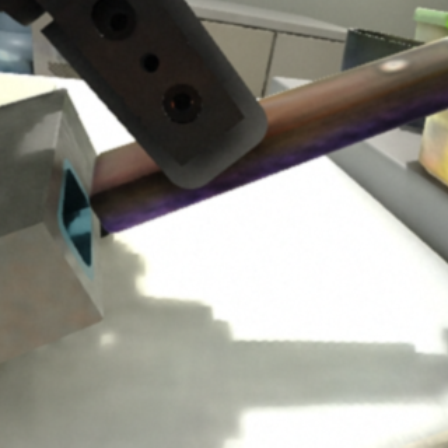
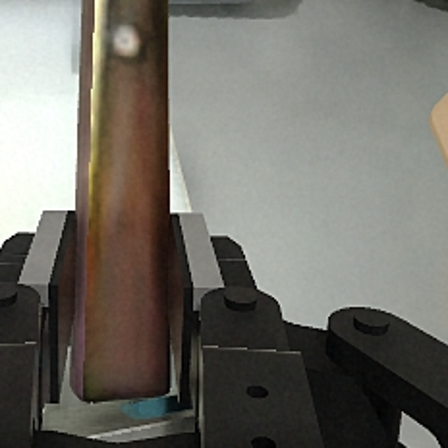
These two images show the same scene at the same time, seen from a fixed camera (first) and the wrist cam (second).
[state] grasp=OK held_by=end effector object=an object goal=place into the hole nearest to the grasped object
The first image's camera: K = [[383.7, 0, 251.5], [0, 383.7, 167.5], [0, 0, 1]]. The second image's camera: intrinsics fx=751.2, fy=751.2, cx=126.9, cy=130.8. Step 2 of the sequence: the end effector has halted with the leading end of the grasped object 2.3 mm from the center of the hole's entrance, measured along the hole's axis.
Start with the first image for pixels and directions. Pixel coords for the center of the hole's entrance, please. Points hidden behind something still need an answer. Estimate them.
(78, 214)
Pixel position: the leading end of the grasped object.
(98, 194)
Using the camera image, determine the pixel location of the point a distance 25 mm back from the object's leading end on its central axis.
(203, 156)
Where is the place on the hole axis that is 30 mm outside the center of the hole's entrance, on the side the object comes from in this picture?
(225, 162)
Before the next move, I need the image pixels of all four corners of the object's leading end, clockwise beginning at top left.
(91, 153), (110, 186), (106, 239), (83, 203)
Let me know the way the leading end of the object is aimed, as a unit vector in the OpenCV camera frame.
[-0.94, 0.34, -0.09]
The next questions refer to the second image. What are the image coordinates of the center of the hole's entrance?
(183, 401)
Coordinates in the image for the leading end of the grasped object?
(120, 396)
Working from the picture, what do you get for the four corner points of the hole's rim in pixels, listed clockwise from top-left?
(127, 404), (218, 387), (242, 399), (145, 417)
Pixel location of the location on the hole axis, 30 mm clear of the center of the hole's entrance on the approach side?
(169, 258)
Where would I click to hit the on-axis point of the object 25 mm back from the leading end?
(121, 276)
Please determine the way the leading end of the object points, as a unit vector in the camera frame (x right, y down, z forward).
[-0.01, 1.00, -0.07]
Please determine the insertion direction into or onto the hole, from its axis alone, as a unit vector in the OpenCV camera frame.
[0.10, 0.99, -0.10]
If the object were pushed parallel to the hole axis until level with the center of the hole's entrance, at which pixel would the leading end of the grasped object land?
(121, 407)
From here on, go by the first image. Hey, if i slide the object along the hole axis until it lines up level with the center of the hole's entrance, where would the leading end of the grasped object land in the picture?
(88, 197)
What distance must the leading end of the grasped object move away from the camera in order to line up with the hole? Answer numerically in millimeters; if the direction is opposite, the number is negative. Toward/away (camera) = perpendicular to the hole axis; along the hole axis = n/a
-13
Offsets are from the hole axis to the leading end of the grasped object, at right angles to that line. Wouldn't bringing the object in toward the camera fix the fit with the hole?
Yes
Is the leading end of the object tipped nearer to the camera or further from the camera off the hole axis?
Further
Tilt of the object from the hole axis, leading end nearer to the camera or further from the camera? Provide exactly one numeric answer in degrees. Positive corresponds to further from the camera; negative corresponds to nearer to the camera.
6
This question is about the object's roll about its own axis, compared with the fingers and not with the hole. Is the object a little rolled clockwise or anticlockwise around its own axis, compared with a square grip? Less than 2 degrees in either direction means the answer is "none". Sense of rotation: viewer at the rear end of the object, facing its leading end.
Anticlockwise
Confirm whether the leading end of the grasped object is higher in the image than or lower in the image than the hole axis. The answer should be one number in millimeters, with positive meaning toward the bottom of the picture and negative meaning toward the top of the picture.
-3
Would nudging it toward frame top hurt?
Yes
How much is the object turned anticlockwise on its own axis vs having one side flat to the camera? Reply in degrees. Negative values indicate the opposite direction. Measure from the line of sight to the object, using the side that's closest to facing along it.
31
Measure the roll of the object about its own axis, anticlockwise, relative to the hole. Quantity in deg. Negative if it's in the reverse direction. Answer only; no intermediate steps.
2
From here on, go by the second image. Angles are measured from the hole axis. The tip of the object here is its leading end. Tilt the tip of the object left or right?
Right
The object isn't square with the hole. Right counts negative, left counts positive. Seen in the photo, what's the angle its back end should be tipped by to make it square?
6°
